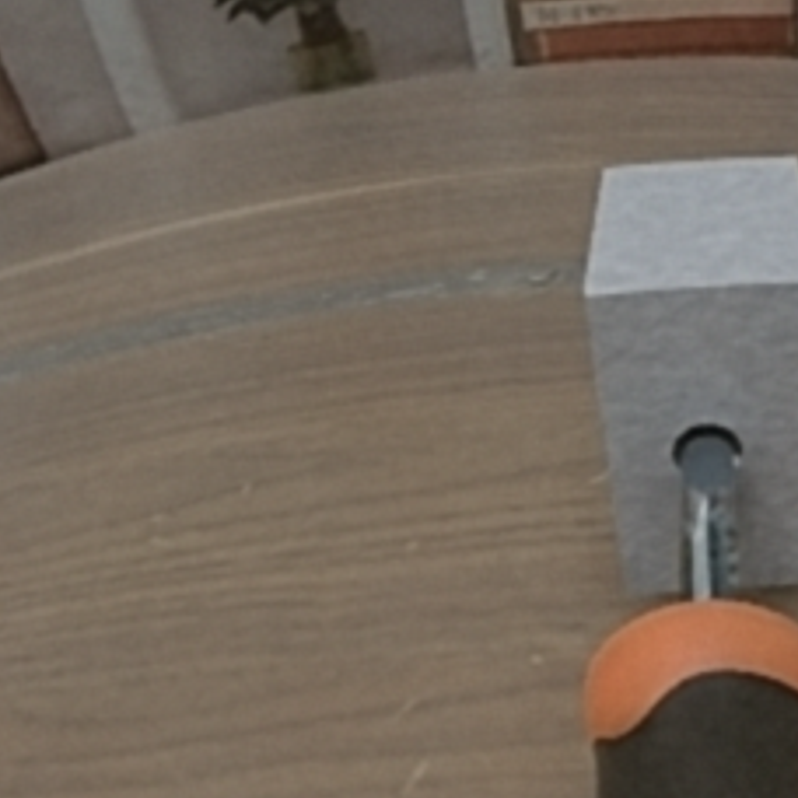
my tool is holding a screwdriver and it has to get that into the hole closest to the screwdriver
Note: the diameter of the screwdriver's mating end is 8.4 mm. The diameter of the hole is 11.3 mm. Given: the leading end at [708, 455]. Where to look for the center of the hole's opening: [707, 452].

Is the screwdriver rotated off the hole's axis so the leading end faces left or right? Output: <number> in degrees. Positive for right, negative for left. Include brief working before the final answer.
Leading end at [708, 455]
50 mm back along its center line: [710, 686]
If it were straight, that would be at [720, 675]
The difference has a component of 10.0 px left
At about 7.7 px/mm, that's 10.0 / 7.7 = 1.3 mm
Its rear end leans asin(1.3 / 50) = 1° that way, so its leading end points right
=> +1
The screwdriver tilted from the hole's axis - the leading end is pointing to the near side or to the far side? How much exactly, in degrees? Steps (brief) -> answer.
If it were straight, the screwdriver would be seen about 35° from end-on
It's seen about 37° from end-on
Its rear end leans 37 - 35 = 2° to the far side, so its leading end points to the near side
=> 2° to the near side
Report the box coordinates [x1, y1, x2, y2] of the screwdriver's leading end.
[682, 435, 733, 475]
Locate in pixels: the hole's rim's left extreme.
[672, 454]
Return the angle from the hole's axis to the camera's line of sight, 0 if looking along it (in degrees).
35
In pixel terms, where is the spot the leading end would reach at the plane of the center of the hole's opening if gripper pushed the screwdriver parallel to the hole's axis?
[707, 450]
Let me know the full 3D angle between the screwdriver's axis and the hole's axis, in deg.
3
